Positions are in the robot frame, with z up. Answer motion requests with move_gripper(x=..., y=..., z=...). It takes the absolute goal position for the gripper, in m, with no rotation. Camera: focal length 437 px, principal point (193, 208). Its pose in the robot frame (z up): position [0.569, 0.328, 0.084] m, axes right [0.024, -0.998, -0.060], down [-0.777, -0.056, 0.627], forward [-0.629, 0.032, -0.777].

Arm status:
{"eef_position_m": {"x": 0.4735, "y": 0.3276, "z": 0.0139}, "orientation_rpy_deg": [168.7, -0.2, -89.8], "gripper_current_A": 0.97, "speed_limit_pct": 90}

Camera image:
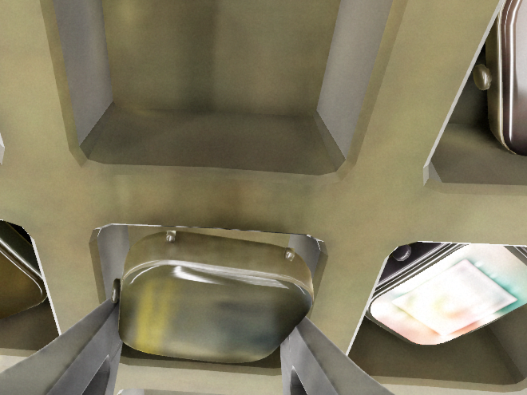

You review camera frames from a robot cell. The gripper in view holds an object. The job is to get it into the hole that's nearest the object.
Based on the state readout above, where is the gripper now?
{"x": 0.4735, "y": 0.3276, "z": 0.0139}
